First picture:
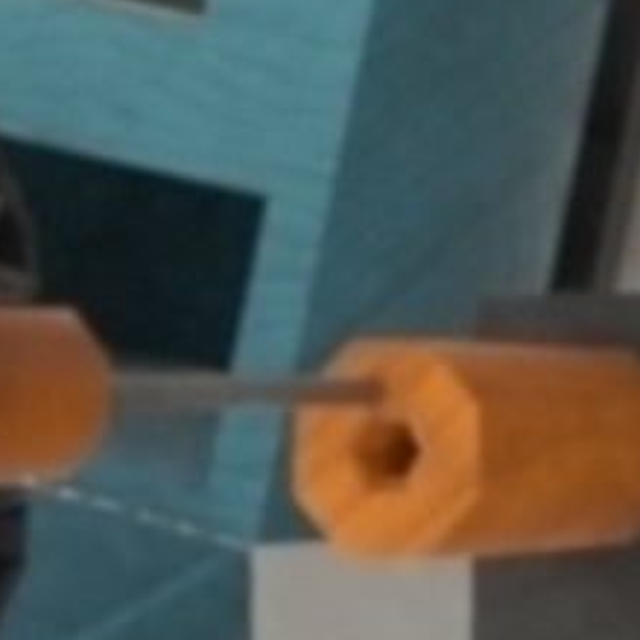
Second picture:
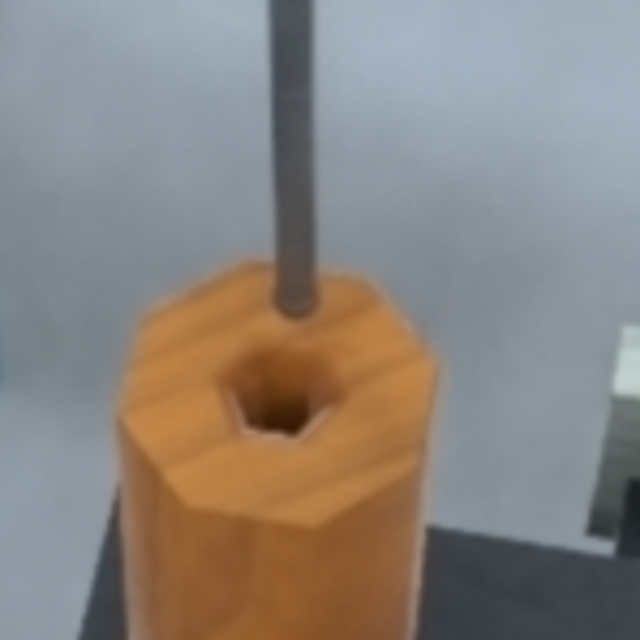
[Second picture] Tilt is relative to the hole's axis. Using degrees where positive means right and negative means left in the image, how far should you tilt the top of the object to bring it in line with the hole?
2°
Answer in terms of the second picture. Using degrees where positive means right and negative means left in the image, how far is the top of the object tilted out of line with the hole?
-2°
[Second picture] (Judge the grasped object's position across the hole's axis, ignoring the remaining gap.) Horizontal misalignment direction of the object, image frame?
right
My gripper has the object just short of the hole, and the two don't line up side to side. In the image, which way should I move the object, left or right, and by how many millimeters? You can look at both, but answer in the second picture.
Left, 1 mm
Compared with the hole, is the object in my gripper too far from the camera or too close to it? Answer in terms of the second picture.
It's too far from the camera.
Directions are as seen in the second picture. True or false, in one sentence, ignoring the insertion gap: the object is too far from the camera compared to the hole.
True, it is too far from the camera.
